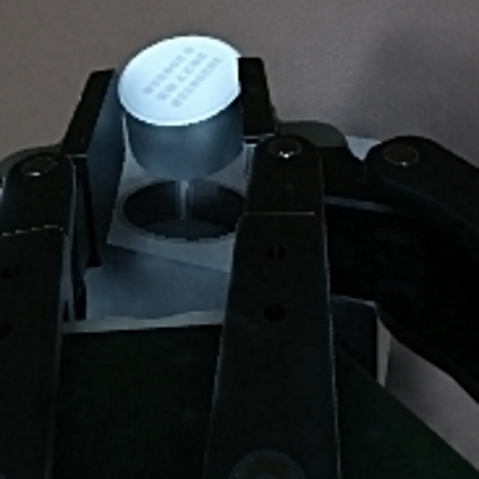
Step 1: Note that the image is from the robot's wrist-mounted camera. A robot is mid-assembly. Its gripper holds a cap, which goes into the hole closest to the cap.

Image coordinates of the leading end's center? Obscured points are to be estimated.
(190, 128)

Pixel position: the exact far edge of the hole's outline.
(189, 180)

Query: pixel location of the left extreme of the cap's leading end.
(129, 134)

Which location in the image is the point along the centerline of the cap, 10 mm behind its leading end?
(184, 94)

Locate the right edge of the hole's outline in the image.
(252, 209)

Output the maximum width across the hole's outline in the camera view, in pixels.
130

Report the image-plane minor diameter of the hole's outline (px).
58

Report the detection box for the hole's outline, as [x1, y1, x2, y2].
[123, 180, 252, 239]

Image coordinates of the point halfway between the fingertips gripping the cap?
(187, 104)

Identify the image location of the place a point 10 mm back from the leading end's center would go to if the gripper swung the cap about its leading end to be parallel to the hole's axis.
(192, 85)

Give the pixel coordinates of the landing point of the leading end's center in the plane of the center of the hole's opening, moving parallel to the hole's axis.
(187, 207)

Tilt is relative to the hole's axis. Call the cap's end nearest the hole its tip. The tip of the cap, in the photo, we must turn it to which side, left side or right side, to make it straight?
left

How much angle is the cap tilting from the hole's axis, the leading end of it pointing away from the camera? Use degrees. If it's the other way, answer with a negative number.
26
